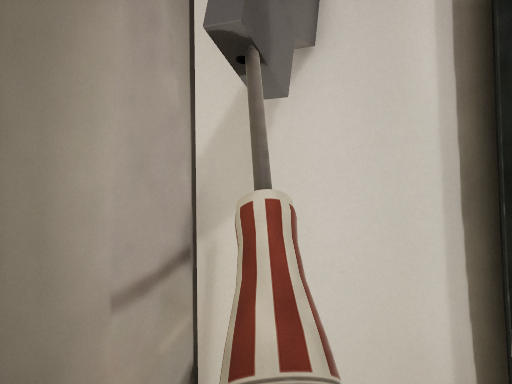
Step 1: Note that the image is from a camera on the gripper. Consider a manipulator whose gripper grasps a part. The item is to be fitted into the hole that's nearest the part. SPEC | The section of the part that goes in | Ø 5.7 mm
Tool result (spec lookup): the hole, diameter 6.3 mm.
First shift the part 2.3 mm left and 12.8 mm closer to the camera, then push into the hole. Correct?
No. That move goes the wrong way. Swing the part's rear end 7.9 degrees left and 18.5 degrees farther from the camera, pivoting on its leading end. Shift the part 2.3 mm left and 12.8 mm farther from the camera. Then slide it straight in.
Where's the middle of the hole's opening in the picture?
x=242, y=60
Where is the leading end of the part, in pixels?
x=251, y=43
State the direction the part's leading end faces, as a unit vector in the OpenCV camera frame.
[-0.05, -0.81, 0.59]
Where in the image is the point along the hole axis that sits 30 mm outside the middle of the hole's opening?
x=232, y=122
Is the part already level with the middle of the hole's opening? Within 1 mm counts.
Yes
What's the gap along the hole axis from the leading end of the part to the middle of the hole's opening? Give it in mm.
0.7 mm
